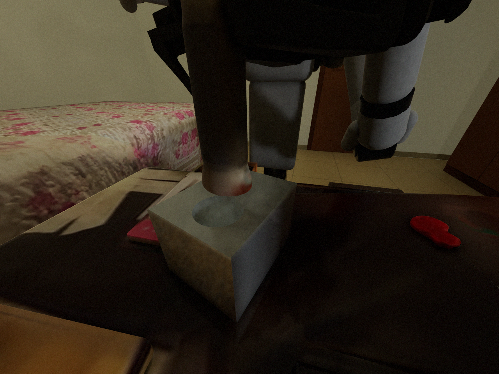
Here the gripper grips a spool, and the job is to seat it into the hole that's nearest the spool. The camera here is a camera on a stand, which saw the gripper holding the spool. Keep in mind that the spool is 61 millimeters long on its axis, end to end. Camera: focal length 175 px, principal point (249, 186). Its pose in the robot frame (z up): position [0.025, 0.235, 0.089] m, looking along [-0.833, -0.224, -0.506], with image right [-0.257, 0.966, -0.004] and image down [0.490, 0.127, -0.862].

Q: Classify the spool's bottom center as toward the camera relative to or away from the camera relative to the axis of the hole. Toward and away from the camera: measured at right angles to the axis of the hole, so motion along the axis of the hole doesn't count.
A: toward

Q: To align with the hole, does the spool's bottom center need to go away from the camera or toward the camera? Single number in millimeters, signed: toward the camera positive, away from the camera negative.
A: -2

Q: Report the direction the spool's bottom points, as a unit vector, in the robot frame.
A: [0.00, -0.01, -1.00]

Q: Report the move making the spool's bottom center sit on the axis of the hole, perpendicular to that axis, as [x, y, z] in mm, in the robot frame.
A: [0.7, -5.7, 0.0]

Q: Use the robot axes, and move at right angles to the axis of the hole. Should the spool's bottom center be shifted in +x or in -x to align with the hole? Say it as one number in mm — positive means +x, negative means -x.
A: 1

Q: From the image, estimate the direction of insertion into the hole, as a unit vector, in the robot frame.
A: [0.00, 0.00, -1.00]

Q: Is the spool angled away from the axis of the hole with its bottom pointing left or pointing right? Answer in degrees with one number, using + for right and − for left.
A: 0

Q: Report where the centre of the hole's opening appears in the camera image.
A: (218, 209)

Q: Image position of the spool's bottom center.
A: (228, 184)

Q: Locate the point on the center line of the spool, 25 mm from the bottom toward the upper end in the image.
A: (224, 121)

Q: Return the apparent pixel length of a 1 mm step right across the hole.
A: 2.2

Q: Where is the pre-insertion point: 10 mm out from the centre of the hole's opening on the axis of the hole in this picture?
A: (215, 191)

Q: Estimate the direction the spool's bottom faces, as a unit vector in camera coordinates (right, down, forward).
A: [0.00, 0.86, 0.50]

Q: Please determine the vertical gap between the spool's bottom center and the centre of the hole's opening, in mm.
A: 14

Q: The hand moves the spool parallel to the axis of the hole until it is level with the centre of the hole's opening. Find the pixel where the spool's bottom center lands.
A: (230, 210)

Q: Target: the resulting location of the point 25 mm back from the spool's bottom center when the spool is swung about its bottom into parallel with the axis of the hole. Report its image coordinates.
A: (223, 121)

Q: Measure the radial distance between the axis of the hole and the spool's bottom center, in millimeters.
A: 6
